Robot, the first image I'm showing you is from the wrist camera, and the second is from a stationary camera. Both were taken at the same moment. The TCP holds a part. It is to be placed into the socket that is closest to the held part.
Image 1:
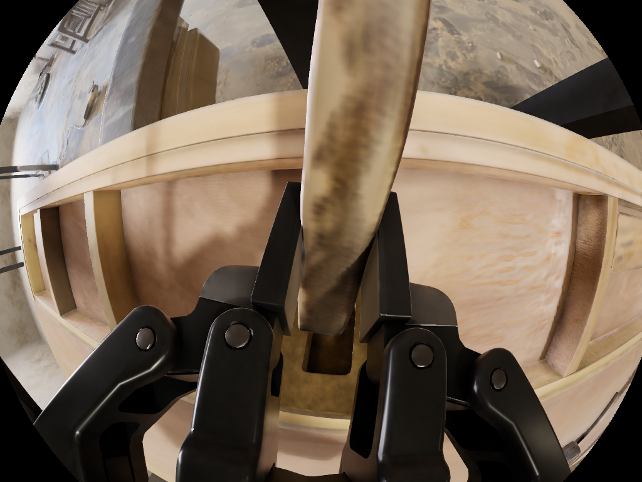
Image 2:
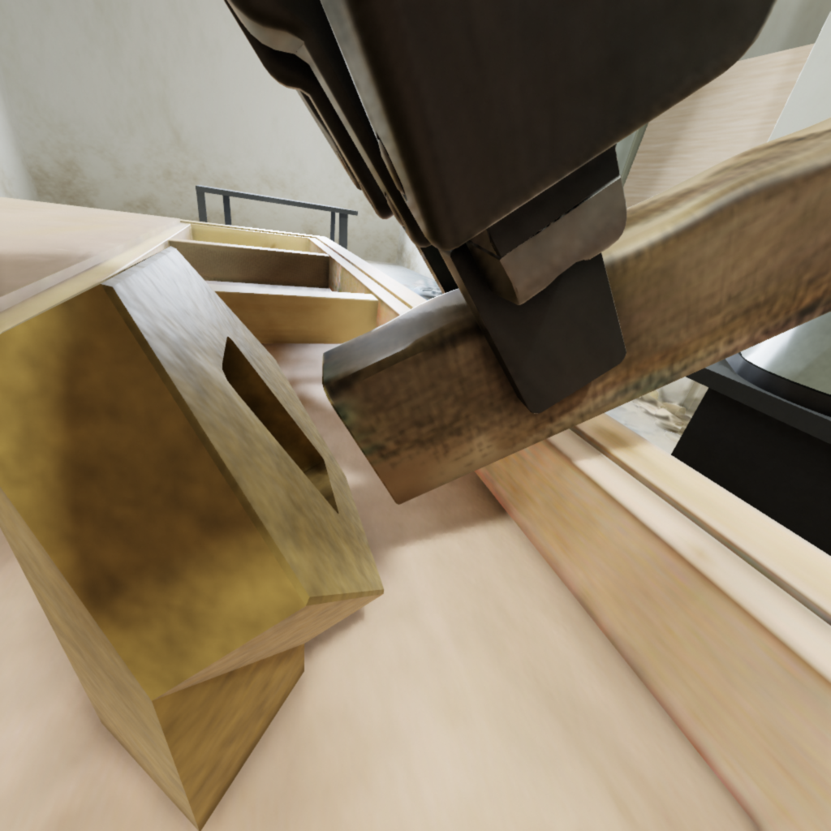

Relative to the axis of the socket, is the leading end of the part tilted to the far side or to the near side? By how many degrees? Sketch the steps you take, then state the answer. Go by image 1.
If it were straight, the part would be seen about 35° from end-on
It's seen about 34° from end-on
Its rear end leans 35 - 34 = 1° to the near side, so its leading end points to the far side
=> 1 deg to the far side
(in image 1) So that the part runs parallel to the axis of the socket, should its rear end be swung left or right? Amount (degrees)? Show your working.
Leading end at (326, 298)
50 mm back along its center line: (343, 202)
If it were straight, that would be at (315, 199)
The difference has a component of 27.5 px right
At about 3.36 px/mm, that's 27.5 / 3.36 = 8.2 mm
Its rear end leans asin(8.2 / 50) = 9° that way, so its leading end points left
=> 9 deg left
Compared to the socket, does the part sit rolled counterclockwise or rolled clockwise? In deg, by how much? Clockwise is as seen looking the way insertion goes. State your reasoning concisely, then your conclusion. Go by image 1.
Across its leading end, its midline runs from (304, 294) to (347, 301)
Matched to the socket, that would run from (304, 294) to (347, 301)
So it's rolled about 0°
=> 0 deg
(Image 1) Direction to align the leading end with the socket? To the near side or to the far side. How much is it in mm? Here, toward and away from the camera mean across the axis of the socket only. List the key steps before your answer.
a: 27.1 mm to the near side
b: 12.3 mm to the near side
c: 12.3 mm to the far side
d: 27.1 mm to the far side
Image 1: leading end at (326, 298), socket at (330, 335)
Image 2: leading end at (360, 430), socket at (285, 427)
Let g be the gap along the axis, d the offset away from image 1's camera, and s the offset to the right in image 1
s ≈ -0.4 mm
In image 1 it looks 16.5 mm out along the axis: 0.44 g + 0.9 d = 16.5
In image 2 it looks 13.9 mm out along the axis: 0.98 g + 0.14 d - 0.17 s = 13.9
Solving: g = 12.4 mm, d = 12.3 mm
=> b
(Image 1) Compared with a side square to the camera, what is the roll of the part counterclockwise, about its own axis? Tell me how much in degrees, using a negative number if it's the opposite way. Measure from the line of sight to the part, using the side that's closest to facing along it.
2
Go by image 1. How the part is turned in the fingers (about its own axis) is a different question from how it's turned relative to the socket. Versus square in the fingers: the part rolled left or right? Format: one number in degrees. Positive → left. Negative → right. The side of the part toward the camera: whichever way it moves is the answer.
3
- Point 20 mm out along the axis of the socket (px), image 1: (328, 312)
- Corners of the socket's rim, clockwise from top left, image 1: (313, 299), (356, 302), (351, 376), (300, 371)
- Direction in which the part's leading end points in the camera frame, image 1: [-0.09, 0.74, 0.67]
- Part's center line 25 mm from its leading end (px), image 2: (457, 386)
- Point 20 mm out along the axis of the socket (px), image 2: (369, 379)
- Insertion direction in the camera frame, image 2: [-0.86, 0.50, -0.09]
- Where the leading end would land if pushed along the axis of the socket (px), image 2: (313, 458)
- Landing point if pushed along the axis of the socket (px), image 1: (327, 312)
